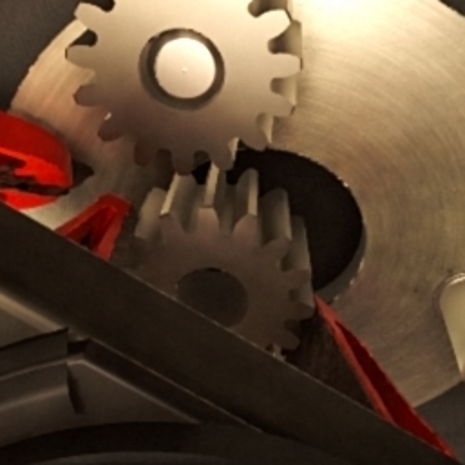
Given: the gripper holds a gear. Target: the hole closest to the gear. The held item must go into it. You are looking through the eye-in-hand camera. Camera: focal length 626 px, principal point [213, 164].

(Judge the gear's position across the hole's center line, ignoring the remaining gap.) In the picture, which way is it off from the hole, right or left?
left

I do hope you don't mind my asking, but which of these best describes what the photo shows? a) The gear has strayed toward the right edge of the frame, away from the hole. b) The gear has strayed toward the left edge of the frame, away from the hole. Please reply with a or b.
b

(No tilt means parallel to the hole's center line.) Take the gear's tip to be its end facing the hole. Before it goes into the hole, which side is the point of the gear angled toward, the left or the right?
It's angled toward the left.

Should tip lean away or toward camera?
toward

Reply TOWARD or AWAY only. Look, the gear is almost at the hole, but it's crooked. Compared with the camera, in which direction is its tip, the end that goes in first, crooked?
AWAY
